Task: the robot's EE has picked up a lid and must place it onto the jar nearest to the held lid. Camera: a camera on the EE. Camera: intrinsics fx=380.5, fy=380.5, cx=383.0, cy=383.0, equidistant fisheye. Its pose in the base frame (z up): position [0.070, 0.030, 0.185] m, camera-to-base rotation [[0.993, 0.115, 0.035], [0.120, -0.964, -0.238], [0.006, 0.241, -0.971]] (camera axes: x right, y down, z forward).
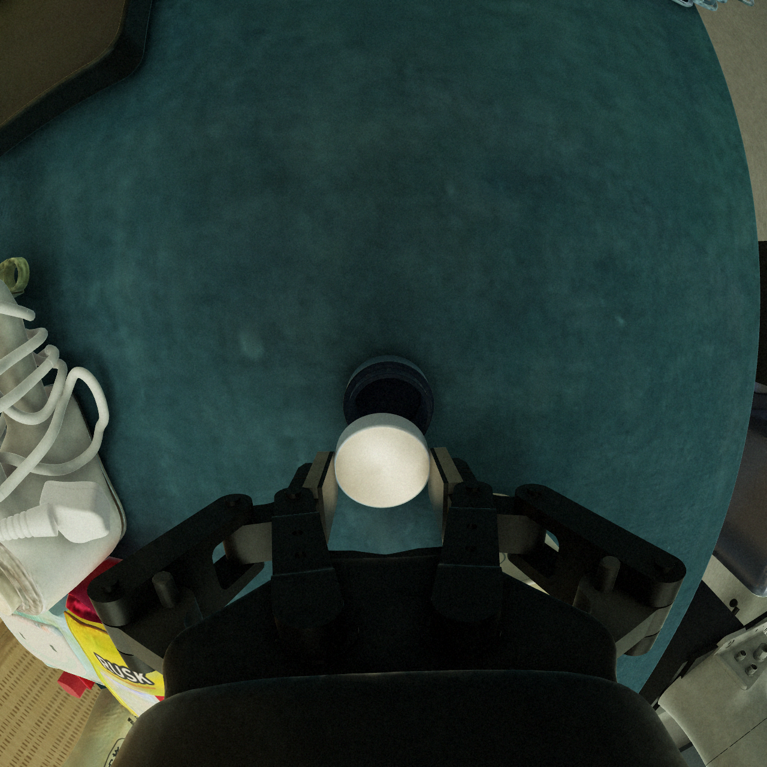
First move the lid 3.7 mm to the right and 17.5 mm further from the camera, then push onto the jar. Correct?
No. That move goes the wrong way. Tilt the lid's rear end 5° nearer to the camera, pivoting on its leading end. Shift the lid 3.7 mm to the right and 17.5 mm nearer to the camera. Then guide it straight on.

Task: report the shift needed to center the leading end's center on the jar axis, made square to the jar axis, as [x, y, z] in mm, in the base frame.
[1.0, 17.8, 0.0]

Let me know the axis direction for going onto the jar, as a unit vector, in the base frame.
[0.00, 0.00, -1.00]

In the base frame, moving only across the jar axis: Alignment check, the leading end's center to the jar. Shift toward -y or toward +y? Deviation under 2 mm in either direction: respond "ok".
+y

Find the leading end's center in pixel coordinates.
(381, 455)

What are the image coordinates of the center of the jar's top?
(389, 414)

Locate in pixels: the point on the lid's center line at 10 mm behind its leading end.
(382, 467)

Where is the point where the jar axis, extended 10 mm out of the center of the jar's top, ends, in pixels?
(389, 422)

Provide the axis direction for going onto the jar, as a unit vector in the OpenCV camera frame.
[-0.01, -0.24, 0.97]

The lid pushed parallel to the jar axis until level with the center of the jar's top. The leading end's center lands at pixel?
(381, 452)
